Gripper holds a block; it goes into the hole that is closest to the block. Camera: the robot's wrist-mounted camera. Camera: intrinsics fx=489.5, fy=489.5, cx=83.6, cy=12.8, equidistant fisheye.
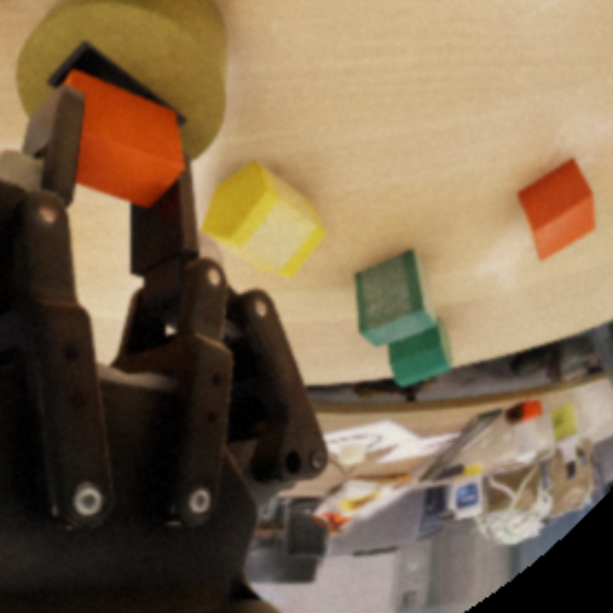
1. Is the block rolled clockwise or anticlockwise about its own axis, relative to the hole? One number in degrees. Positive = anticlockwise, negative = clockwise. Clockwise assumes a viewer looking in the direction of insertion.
+9
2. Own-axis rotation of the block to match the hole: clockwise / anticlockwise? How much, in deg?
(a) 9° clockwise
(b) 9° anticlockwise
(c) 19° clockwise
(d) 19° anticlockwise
a
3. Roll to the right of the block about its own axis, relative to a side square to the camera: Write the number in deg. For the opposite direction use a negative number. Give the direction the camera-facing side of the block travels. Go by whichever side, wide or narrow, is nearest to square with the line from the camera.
+27
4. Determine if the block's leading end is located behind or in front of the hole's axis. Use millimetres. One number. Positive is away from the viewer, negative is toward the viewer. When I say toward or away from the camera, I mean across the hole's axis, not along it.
0
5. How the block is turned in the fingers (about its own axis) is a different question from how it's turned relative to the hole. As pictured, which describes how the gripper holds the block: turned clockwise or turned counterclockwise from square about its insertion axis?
It's held turned counterclockwise from square.
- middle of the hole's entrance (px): (116, 101)
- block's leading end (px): (112, 109)
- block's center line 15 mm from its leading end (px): (111, 142)
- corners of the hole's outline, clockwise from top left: (88, 46), (180, 118), (140, 149), (53, 84)
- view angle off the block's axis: 42°
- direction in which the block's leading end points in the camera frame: [0.06, -0.50, 0.86]
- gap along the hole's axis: 5 mm
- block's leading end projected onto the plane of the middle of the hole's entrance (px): (115, 100)
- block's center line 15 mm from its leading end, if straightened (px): (100, 139)
